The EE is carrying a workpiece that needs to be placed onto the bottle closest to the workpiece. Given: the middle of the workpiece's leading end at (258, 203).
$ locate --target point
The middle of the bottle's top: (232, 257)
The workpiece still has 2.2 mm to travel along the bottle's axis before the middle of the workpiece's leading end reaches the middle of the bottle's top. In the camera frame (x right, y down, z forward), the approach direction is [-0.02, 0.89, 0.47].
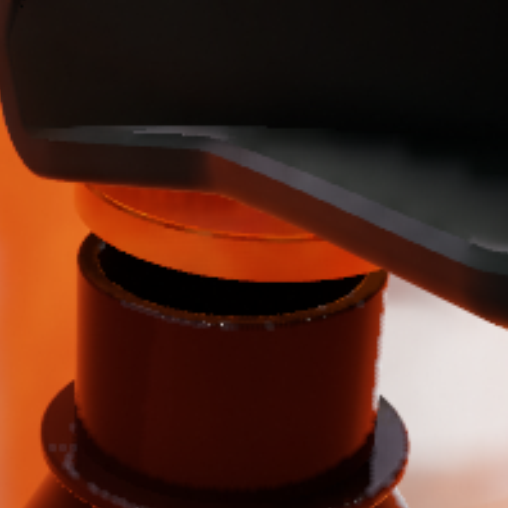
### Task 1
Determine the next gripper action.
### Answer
Move the workpiece 1.8 mm left and 5.7 mm towards the camera. Then push it straight on.
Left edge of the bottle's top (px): (75, 249)
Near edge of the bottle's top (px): (228, 325)
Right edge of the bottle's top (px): (391, 264)
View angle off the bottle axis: 66°
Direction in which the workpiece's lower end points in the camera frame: [-0.03, 0.88, 0.48]
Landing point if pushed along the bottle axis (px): (257, 228)
